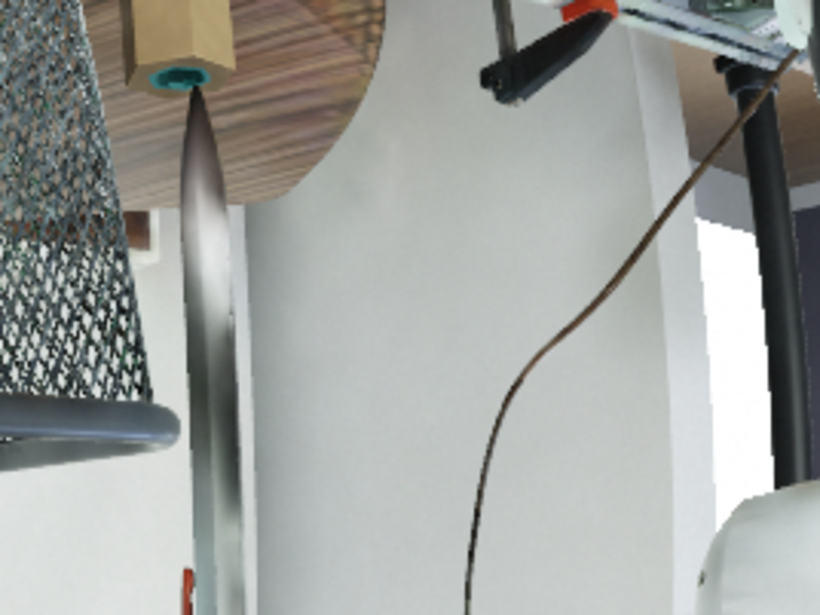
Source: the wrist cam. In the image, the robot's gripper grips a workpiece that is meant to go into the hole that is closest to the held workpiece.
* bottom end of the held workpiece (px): (196, 87)
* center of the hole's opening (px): (179, 78)
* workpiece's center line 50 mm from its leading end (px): (212, 358)
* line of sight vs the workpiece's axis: 62 degrees
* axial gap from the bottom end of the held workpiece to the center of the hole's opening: 2.2 mm
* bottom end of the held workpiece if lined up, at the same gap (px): (180, 89)
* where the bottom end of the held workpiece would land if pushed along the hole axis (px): (195, 75)
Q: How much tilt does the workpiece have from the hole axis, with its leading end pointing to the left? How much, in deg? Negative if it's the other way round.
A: -1
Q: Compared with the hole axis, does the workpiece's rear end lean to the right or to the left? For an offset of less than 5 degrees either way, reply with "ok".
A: ok
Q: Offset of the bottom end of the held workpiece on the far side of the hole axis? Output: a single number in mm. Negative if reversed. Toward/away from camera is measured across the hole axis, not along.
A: -0.8
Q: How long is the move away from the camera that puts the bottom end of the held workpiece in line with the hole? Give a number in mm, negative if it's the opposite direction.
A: 0.8
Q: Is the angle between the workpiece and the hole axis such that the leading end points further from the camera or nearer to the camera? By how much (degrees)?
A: further, 6 degrees
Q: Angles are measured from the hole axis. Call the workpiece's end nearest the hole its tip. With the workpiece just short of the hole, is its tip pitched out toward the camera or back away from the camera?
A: Back away from the camera
